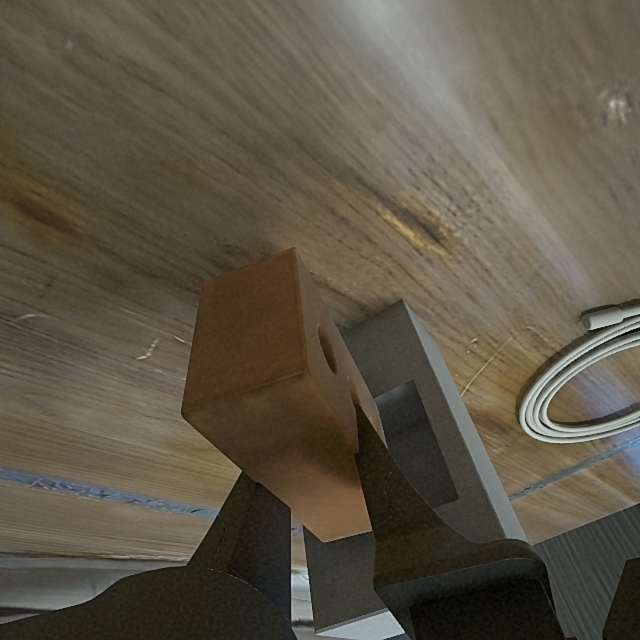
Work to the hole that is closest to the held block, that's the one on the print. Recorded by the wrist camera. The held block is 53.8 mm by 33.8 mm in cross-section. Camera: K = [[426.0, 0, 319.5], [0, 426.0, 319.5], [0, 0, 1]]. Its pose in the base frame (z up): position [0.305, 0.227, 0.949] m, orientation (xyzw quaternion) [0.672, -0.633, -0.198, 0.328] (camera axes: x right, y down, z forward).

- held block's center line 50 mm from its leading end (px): (310,409)
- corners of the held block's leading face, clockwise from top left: (311,427), (378,407), (405,523), (323,544)
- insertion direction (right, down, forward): [0.55, 0.54, 0.64]
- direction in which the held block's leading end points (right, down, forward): [0.36, 0.66, 0.66]
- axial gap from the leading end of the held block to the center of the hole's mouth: 8.8 mm
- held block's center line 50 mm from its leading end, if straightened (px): (284,426)
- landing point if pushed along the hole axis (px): (362,475)
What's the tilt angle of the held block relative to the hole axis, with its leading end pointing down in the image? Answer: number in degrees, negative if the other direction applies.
11
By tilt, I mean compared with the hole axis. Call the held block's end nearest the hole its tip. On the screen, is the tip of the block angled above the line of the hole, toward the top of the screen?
No
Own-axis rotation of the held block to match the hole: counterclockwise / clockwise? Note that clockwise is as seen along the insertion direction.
counterclockwise
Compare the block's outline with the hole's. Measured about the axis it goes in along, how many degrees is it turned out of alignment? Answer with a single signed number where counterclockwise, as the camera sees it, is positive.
-2 degrees
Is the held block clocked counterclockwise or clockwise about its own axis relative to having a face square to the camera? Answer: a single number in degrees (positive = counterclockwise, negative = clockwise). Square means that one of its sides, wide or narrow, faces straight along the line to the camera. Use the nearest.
-24
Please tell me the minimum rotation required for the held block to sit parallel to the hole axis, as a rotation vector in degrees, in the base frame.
[2, -2, 13]
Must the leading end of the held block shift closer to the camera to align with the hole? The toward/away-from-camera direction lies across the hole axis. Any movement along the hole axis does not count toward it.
yes
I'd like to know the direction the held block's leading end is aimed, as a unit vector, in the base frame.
[-0.88, -0.47, 0.04]
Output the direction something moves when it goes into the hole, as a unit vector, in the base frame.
[-0.76, -0.65, 0.00]
